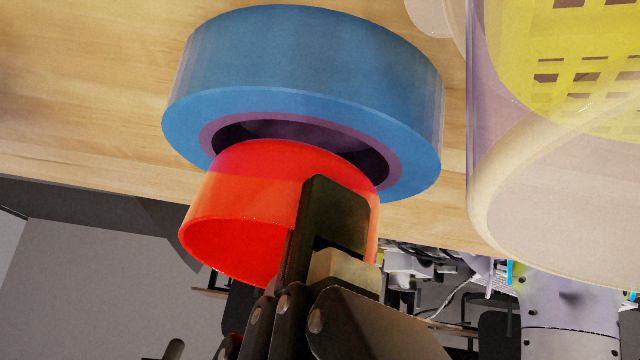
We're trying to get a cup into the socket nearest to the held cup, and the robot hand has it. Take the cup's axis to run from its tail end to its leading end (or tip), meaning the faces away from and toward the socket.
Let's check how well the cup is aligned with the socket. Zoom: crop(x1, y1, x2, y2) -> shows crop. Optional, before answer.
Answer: crop(180, 50, 480, 350)
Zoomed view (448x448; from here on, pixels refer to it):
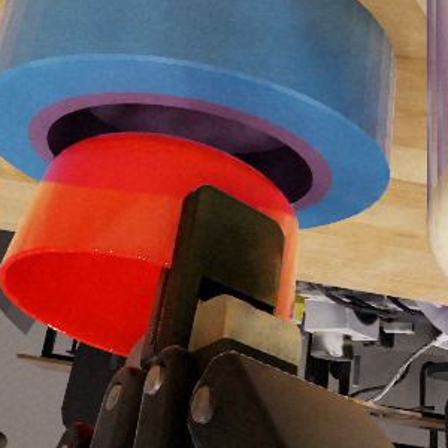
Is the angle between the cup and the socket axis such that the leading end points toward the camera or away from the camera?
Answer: away
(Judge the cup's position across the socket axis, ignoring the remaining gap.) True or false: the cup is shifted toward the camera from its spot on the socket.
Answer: False
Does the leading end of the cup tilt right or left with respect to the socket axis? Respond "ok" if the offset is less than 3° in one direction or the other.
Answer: right
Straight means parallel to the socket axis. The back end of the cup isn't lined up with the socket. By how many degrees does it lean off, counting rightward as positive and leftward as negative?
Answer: -4°
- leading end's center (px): (175, 199)
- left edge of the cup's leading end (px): (60, 171)
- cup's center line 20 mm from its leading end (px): (157, 265)
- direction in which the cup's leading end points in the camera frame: [0.20, -0.84, 0.50]
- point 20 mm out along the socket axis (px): (167, 238)
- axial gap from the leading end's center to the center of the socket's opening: 8.2 mm
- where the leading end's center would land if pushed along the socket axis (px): (180, 172)
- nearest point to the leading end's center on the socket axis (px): (174, 196)
